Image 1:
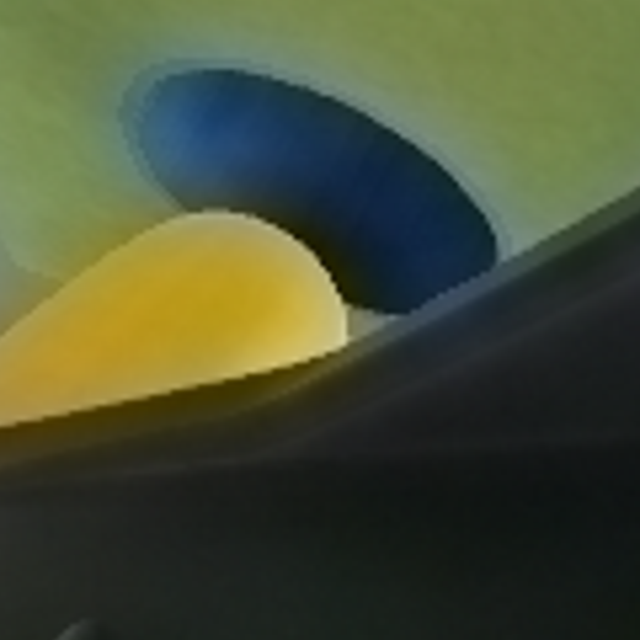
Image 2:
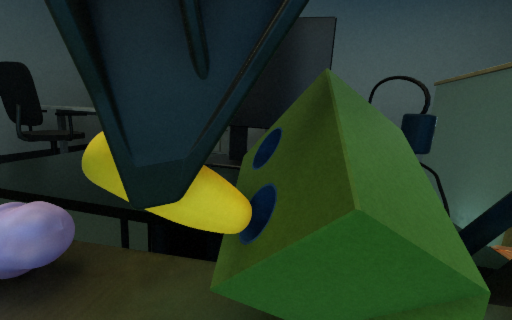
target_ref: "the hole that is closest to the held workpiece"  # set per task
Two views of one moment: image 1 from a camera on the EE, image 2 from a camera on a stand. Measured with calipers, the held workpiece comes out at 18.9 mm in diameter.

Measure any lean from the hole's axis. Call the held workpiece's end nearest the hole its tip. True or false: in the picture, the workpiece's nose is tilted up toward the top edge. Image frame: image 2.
True
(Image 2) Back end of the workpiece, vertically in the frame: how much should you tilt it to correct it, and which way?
2°, up
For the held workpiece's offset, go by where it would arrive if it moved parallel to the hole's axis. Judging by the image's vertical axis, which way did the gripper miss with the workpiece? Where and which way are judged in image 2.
Down
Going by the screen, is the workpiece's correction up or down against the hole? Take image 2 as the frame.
The correction is up on the screen.
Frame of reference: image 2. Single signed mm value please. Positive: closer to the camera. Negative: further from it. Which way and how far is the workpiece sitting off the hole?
0.8
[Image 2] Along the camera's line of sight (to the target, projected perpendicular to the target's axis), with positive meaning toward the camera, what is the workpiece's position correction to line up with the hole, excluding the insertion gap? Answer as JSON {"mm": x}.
{"mm": -0.8}
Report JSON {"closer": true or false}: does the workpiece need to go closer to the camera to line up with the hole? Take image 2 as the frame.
{"closer": false}
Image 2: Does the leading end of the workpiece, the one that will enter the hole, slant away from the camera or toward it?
toward
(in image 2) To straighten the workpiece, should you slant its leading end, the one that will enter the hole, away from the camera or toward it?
away
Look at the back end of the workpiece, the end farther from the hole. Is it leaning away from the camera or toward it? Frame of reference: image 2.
Away
